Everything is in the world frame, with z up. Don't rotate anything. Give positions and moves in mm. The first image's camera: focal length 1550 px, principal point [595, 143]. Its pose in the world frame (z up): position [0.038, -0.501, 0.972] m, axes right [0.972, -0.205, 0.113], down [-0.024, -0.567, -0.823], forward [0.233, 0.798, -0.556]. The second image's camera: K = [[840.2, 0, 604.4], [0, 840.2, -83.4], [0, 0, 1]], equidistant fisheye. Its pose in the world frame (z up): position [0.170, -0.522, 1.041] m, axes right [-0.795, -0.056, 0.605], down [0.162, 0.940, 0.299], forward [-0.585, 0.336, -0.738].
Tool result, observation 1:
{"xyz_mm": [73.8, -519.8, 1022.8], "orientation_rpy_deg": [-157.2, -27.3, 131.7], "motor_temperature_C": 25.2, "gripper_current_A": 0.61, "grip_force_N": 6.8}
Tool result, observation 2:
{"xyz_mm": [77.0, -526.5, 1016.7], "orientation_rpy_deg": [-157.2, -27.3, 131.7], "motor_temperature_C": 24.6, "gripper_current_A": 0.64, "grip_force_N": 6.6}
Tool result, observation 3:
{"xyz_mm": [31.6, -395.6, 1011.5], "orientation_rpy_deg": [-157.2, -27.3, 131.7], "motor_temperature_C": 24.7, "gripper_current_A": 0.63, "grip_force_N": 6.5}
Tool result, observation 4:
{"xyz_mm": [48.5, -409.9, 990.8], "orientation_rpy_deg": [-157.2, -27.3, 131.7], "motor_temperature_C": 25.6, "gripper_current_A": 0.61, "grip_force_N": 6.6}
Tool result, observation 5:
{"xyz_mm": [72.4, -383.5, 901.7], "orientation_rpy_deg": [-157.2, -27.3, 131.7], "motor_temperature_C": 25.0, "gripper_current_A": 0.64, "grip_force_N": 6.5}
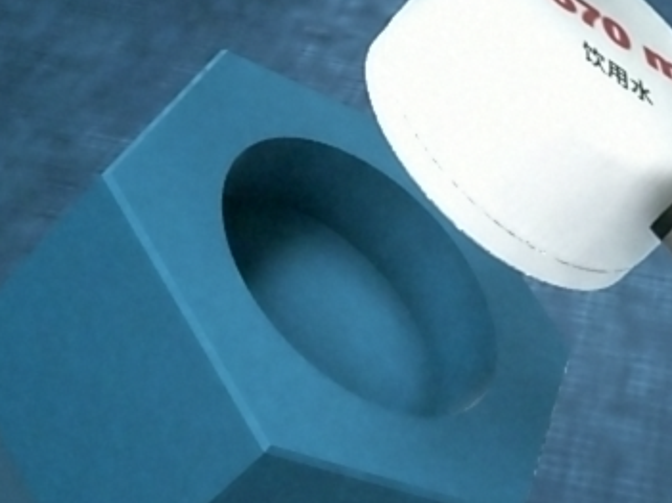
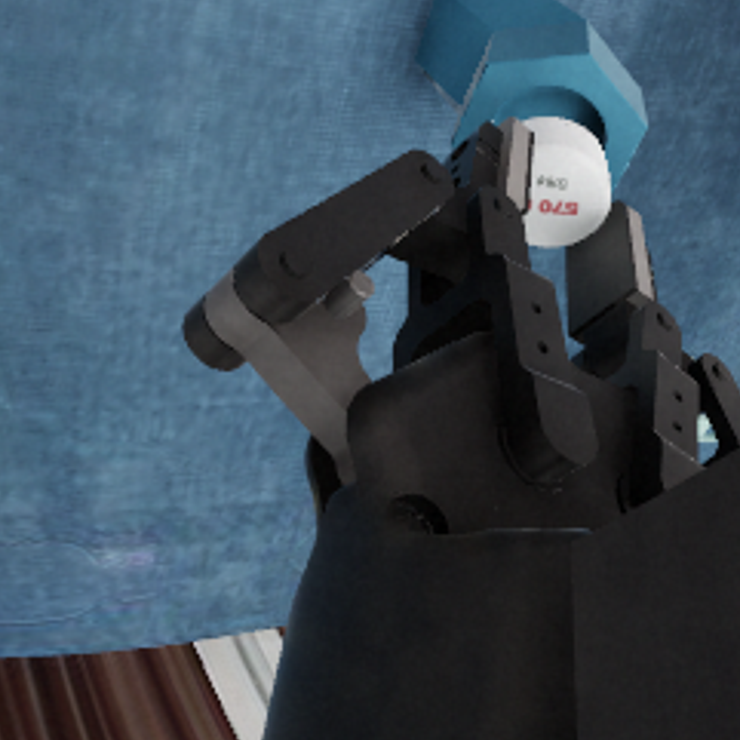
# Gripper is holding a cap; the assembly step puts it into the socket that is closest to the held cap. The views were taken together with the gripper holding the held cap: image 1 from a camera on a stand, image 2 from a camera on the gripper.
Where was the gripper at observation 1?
[73.8, -519.8, 1022.8]
